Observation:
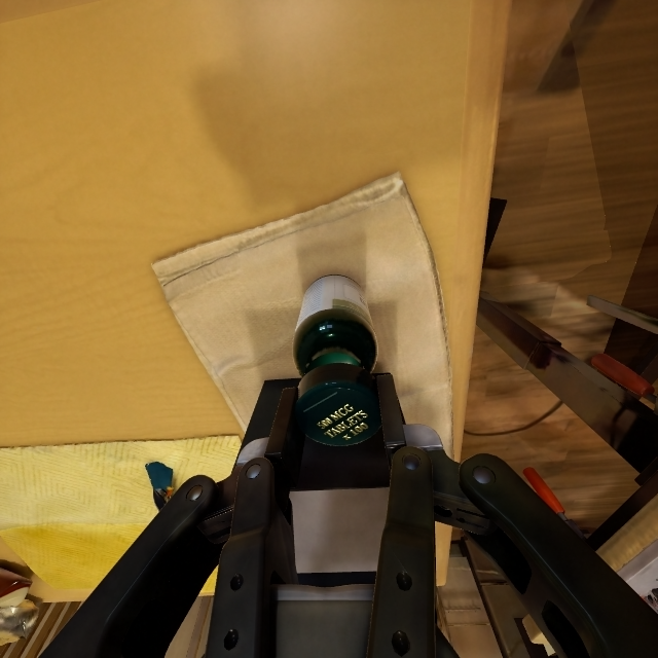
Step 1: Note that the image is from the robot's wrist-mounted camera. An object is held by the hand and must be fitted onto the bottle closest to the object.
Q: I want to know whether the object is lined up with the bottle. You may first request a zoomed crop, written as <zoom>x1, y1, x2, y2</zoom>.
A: <zoom>280, 340, 400, 460</zoom>
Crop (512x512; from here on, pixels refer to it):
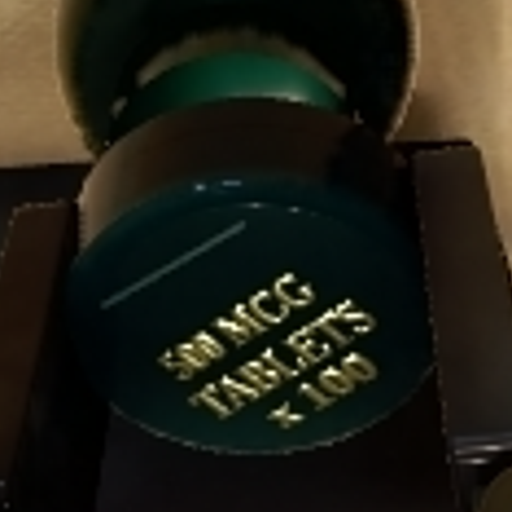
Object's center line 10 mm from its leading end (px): (252, 304)
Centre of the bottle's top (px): (235, 165)

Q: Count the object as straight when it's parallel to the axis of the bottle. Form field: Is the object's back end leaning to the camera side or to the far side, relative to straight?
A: The back end leans 4.0° to the far side.

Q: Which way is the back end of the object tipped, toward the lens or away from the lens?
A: Away from the lens
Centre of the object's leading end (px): (252, 235)
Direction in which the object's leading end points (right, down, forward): [0.02, -0.51, 0.86]
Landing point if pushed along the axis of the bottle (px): (251, 189)

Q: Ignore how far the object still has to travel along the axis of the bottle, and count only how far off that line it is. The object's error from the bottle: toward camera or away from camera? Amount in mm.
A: Away from camera, 3.5 mm.

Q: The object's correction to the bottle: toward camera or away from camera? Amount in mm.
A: Toward camera, 3.5 mm.
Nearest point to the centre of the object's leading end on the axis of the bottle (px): (235, 210)
